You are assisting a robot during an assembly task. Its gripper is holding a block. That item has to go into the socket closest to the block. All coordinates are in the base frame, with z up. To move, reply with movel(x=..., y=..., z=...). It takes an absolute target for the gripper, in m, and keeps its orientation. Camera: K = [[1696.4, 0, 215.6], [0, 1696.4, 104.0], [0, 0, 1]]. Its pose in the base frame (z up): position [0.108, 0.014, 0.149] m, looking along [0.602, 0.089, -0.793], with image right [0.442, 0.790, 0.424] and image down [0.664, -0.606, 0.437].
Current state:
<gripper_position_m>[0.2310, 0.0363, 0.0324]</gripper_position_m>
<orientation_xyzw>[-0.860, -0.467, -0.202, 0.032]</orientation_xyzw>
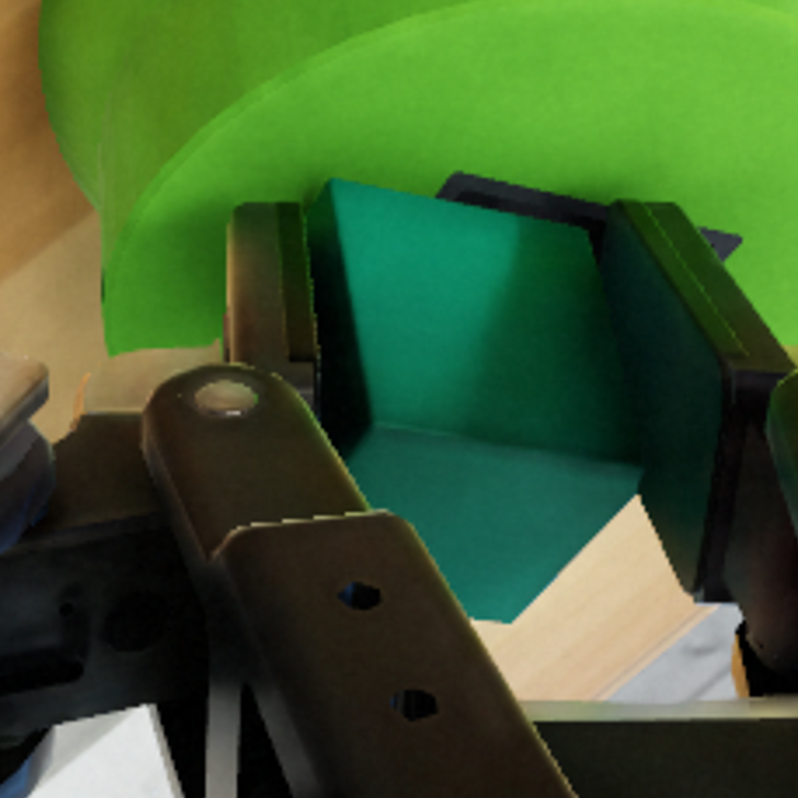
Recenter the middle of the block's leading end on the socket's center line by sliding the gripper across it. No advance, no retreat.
movel(x=0.2426, y=0.0457, z=0.0361)
